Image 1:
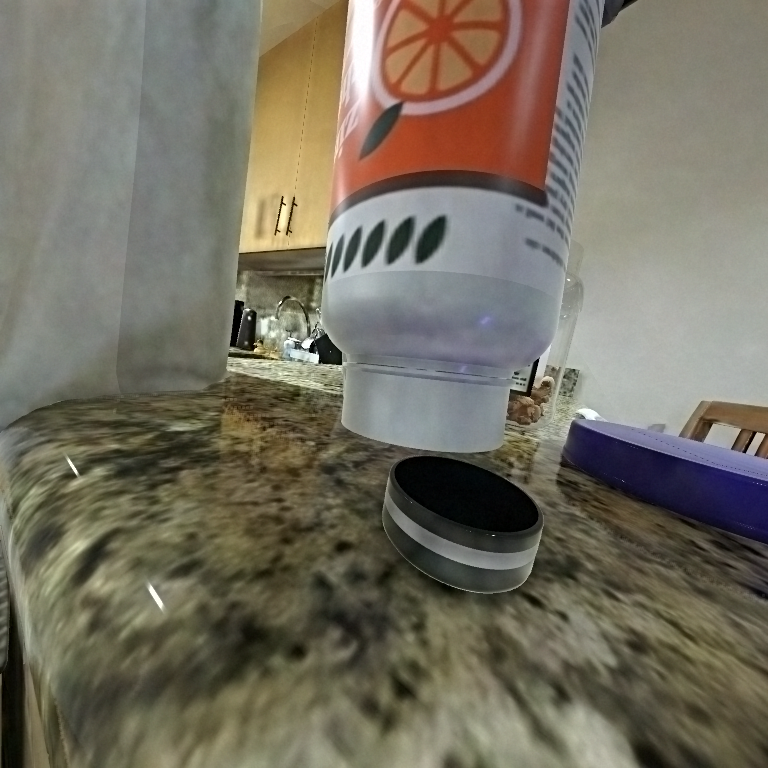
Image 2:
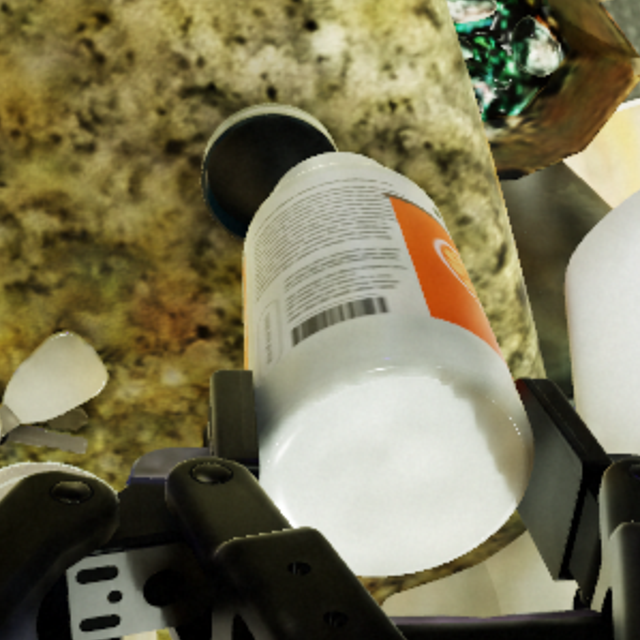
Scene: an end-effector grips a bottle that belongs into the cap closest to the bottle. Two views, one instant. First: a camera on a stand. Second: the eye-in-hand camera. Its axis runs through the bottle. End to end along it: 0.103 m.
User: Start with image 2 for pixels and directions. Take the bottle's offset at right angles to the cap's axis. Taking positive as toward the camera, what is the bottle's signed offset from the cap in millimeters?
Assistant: -7.1 mm

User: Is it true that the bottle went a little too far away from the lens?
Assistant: Yes

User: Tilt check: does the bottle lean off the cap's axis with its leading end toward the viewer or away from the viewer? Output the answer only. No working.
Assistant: Toward

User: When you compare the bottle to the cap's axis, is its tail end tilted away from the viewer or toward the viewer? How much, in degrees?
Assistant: Away, 5°
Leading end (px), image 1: [419, 427]
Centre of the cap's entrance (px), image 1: [461, 485]
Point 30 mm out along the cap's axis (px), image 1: [485, 377]
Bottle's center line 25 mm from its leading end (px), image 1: [431, 321]
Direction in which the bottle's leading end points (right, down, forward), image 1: [-0.11, 0.99, 0.06]
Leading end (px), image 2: [337, 216]
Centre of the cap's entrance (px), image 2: [272, 182]
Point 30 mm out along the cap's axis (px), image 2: [275, 221]
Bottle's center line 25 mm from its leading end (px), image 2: [347, 261]
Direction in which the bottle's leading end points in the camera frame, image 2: [0.00, -0.56, 0.83]
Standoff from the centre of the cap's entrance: 15.8 mm
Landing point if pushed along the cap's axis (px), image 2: [331, 196]
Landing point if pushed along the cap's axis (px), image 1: [406, 488]
